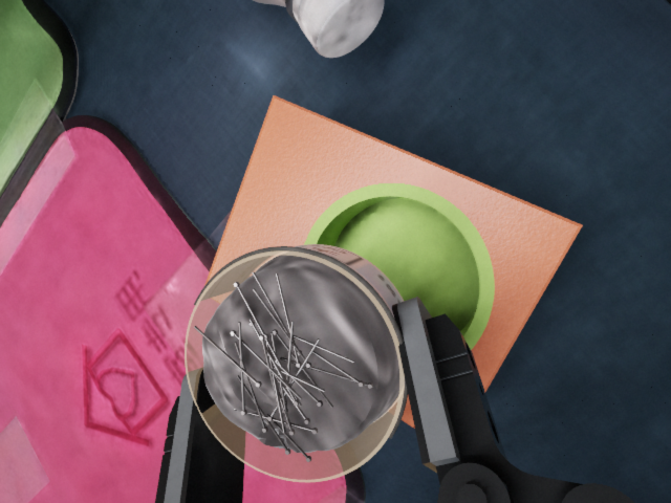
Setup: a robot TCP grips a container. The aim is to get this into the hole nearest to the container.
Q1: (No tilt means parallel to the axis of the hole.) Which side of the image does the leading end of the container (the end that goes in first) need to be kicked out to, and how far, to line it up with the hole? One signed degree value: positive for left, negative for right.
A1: -6°
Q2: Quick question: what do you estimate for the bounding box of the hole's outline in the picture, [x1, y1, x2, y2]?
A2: [309, 196, 479, 369]
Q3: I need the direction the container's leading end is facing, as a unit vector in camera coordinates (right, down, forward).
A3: [0.28, -0.08, 0.96]
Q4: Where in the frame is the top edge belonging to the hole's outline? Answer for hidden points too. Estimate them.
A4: (388, 196)
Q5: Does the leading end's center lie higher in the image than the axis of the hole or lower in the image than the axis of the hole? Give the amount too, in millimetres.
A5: lower, 13 mm
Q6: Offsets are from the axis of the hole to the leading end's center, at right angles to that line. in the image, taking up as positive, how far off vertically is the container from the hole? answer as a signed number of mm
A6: -13 mm
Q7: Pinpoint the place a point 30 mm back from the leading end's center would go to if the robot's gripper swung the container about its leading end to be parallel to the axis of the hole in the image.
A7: (265, 375)
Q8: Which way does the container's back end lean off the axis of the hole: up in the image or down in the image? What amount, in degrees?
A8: 0°
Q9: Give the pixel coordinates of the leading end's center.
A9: (318, 340)
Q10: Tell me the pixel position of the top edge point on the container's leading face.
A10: (317, 243)
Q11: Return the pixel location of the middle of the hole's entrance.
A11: (387, 283)
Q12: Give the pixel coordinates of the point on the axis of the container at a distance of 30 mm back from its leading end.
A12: (276, 376)
